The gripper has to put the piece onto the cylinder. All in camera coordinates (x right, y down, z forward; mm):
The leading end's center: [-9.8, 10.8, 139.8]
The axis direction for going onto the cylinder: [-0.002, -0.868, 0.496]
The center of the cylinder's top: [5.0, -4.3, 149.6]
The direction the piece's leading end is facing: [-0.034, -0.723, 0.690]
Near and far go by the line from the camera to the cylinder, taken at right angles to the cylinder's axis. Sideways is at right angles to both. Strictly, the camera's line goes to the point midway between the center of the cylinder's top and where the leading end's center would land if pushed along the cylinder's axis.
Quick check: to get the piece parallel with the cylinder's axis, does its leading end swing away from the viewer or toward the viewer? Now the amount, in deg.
toward, 13.9°
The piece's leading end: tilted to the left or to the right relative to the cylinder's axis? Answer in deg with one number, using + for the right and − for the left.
-1.6
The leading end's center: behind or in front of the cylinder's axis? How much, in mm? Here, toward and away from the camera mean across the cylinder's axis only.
in front, 0.7 mm
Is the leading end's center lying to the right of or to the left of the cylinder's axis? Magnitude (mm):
left, 14.9 mm
